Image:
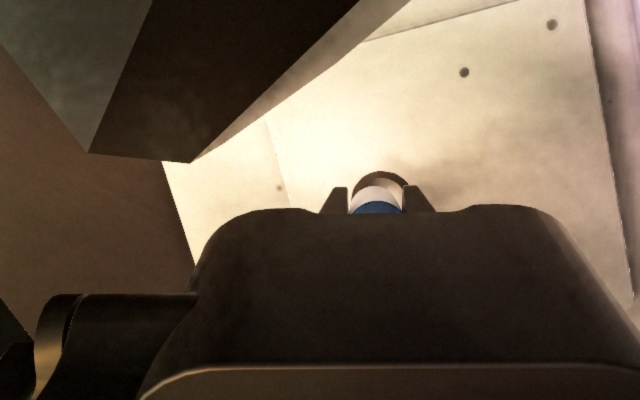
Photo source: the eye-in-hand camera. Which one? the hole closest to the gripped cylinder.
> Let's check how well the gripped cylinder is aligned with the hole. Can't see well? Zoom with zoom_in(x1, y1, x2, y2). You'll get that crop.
zoom_in(300, 140, 410, 250)
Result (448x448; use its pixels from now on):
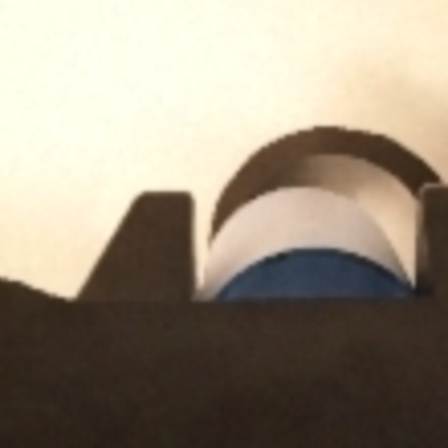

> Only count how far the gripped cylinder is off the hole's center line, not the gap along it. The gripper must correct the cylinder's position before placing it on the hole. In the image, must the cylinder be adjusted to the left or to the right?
To the right

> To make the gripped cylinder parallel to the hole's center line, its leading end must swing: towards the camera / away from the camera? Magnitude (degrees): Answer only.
12° towards

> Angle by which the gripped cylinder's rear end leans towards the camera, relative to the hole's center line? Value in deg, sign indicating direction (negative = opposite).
12

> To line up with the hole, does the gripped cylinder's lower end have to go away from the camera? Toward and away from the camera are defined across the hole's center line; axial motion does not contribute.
Yes
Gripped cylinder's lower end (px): [301, 285]
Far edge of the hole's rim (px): [301, 338]
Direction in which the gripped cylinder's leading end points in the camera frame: [0.06, -0.10, 0.99]
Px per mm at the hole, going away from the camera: 11.0
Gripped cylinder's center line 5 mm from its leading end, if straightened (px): [295, 303]
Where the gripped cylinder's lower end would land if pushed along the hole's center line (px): [320, 233]
